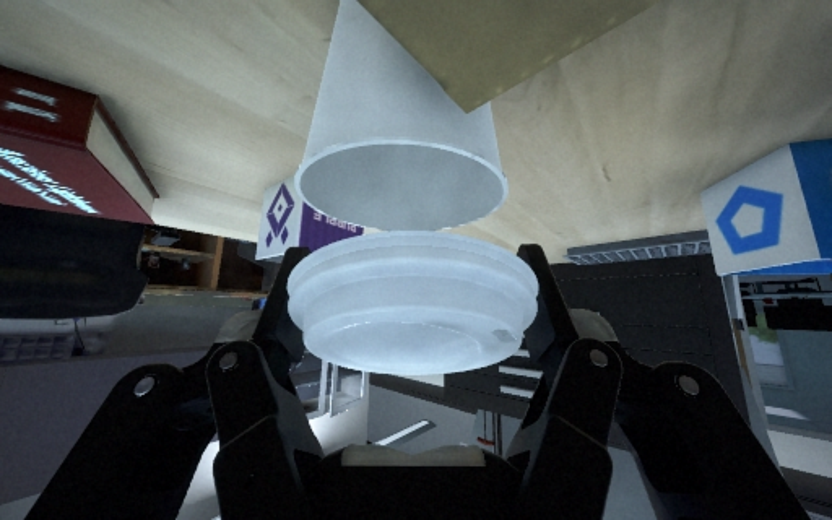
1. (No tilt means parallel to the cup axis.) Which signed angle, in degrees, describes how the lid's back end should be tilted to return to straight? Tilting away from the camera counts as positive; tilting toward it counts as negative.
+24.0°
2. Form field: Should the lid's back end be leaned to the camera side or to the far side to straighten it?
The back end should be leaned 24.0° to the far side.
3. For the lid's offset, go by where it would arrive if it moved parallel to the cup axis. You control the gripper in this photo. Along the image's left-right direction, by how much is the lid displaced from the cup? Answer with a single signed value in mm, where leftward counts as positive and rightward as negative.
-5 mm
